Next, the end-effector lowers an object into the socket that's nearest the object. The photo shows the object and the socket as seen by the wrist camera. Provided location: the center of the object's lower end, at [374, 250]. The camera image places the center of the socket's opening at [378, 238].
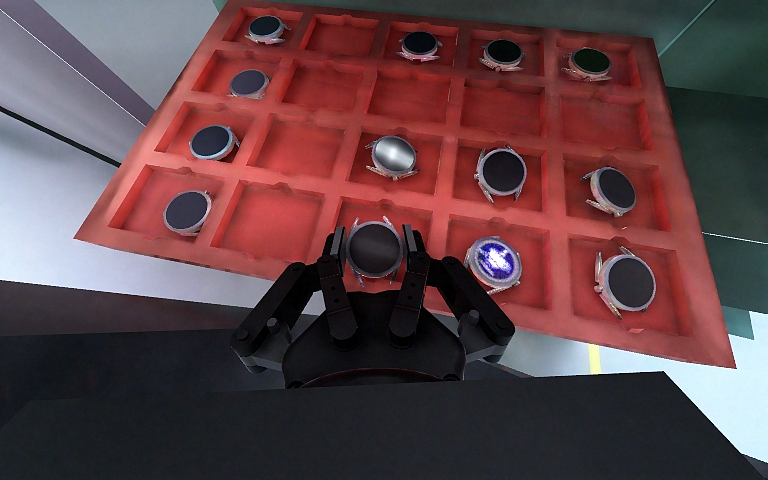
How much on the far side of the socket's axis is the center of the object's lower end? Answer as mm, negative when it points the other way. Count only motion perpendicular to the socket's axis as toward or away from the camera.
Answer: -15.7
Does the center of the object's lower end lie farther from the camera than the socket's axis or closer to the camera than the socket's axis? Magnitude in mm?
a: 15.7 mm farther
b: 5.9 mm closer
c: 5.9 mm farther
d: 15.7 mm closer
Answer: d
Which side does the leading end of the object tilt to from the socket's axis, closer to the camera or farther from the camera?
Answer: farther
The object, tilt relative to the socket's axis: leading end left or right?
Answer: left
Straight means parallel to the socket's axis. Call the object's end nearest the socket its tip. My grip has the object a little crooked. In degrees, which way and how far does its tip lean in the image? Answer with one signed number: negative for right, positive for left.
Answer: 6°
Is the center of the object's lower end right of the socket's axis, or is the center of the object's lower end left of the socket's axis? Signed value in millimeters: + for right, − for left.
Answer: -5.8
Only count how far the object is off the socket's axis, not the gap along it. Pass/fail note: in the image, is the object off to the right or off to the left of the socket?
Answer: Off to the left
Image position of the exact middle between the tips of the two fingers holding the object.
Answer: [374, 237]
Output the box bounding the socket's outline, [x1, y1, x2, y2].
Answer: [318, 191, 434, 291]
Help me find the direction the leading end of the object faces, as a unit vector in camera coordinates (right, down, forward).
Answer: [-0.10, 0.24, 0.97]
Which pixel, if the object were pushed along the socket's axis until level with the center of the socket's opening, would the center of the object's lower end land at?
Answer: [375, 255]
